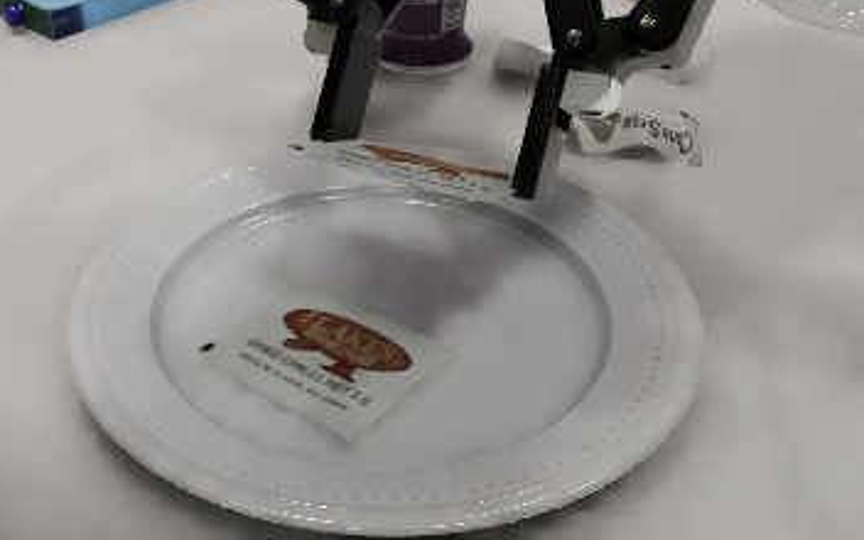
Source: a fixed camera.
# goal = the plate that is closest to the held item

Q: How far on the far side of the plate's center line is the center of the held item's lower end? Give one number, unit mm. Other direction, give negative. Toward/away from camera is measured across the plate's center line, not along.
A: 2.5
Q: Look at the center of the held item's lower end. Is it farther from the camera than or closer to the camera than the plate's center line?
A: farther
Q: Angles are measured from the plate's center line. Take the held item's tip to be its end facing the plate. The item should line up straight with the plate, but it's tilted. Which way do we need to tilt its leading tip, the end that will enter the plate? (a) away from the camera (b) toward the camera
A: a
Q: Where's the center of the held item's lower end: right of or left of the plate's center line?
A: right
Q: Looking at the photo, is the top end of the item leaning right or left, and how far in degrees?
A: Right, 8°
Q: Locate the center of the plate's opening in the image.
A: [375, 287]
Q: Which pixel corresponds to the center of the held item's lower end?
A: [417, 171]
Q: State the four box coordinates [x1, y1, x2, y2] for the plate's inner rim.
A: [89, 149, 675, 506]
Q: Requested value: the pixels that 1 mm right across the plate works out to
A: 3.2
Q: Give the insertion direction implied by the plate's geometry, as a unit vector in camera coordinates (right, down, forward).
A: [0.05, 0.88, 0.48]
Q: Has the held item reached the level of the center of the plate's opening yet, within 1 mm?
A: no
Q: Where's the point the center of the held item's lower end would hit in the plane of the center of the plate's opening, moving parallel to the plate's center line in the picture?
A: [416, 283]
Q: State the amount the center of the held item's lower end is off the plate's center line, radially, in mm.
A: 12.6 mm
